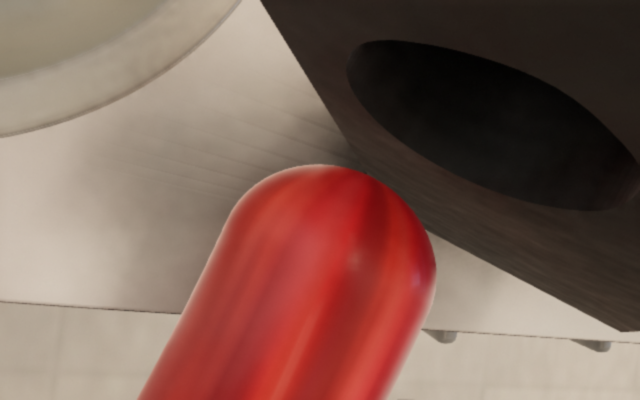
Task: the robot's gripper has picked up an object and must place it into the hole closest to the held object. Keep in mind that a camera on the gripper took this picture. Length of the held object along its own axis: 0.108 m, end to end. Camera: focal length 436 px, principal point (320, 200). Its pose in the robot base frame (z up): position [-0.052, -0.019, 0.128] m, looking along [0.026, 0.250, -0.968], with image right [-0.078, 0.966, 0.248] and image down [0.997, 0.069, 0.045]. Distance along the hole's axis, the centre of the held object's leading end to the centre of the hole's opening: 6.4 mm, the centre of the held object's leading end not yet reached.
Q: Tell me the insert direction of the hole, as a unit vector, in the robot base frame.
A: [-0.88, 0.47, 0.00]

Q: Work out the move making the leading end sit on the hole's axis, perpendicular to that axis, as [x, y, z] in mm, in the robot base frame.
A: [0.5, 0.9, 10.5]

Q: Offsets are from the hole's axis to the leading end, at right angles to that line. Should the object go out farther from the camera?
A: No

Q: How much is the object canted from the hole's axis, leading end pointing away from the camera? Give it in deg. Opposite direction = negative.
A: -12

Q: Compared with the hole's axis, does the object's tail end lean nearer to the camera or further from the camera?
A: further

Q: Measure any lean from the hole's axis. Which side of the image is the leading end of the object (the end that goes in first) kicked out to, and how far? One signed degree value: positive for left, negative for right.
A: -5°

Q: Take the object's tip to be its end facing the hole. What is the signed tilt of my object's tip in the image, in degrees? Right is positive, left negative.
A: 5°

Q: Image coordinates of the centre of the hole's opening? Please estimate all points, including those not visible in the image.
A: (471, 135)

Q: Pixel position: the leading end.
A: (386, 185)

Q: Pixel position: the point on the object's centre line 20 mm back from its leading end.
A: (291, 320)

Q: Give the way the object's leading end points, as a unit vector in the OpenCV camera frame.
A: [0.56, -0.82, -0.12]

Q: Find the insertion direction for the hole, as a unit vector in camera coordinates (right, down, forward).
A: [0.52, -0.85, 0.09]

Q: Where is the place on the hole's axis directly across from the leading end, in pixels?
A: (438, 192)

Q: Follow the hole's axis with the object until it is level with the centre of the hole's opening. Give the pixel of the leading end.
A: (413, 139)

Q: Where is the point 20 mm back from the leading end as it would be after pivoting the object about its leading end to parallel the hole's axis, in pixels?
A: (296, 336)

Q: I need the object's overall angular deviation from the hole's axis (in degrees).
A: 13
